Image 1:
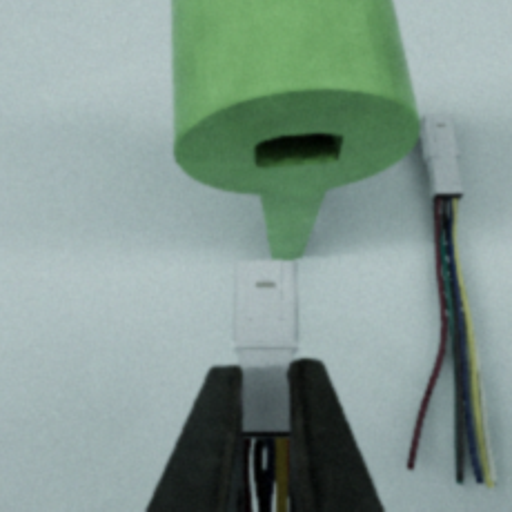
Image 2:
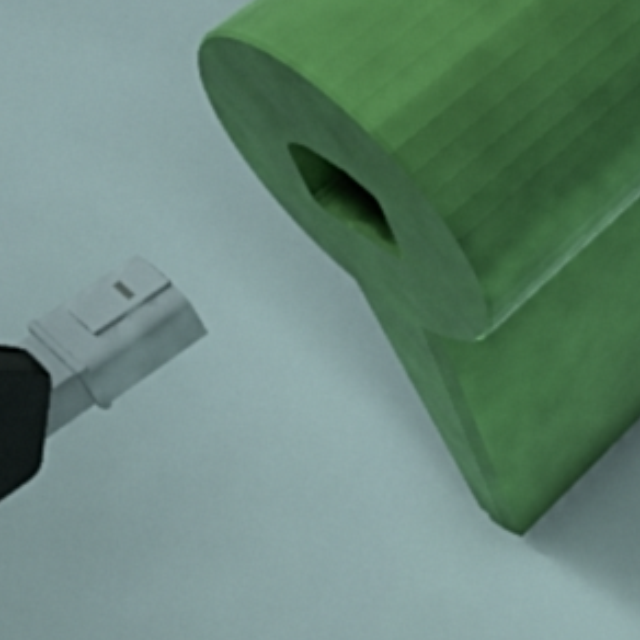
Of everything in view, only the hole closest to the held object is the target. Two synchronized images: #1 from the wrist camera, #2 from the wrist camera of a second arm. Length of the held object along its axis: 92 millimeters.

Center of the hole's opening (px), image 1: (298, 150)
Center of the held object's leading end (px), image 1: (266, 264)
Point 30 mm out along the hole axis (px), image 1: (317, 315)
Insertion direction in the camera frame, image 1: [-0.09, -0.88, 0.47]
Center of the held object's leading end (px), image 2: (173, 290)
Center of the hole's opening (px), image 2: (342, 196)
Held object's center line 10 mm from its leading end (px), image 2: (95, 341)
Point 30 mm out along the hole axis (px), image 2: (137, 365)
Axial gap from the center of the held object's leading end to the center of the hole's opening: 20.1 mm
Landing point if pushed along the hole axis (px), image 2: (306, 183)
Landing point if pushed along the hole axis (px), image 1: (257, 160)
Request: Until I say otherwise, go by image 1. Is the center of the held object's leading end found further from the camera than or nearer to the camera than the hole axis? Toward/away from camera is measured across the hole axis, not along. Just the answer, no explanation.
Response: Further
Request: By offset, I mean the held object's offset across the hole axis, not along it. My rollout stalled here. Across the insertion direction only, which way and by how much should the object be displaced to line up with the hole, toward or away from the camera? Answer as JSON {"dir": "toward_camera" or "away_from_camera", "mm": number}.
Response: {"dir": "toward_camera", "mm": 2.3}
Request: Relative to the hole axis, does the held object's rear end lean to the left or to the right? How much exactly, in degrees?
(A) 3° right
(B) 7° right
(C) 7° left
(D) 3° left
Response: C
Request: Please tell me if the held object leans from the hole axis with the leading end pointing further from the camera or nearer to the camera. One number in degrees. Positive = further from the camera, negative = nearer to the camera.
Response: +1
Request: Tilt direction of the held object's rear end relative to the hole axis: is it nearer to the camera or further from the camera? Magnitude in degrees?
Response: 1° nearer
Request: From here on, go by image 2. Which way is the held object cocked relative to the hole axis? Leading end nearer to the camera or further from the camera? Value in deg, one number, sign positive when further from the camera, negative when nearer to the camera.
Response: -5
